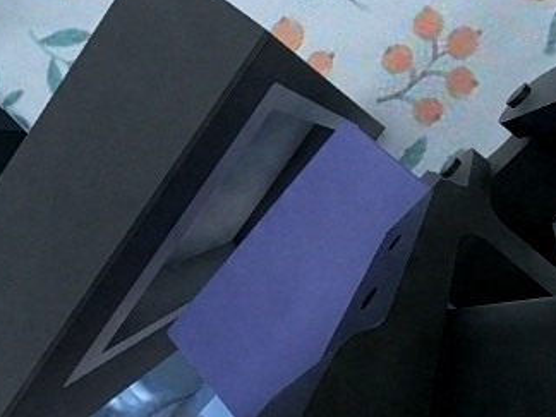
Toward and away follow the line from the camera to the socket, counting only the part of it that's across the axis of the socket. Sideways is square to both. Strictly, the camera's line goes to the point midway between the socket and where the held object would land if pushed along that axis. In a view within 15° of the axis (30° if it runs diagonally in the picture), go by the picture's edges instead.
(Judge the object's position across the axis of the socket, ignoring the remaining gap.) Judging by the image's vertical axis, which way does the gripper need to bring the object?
Down

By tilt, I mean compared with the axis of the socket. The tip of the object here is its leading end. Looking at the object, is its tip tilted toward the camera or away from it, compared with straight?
away

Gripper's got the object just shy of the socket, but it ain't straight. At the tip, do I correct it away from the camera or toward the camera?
Toward

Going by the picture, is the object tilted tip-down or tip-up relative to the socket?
tip-up

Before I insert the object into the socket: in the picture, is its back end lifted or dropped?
Dropped
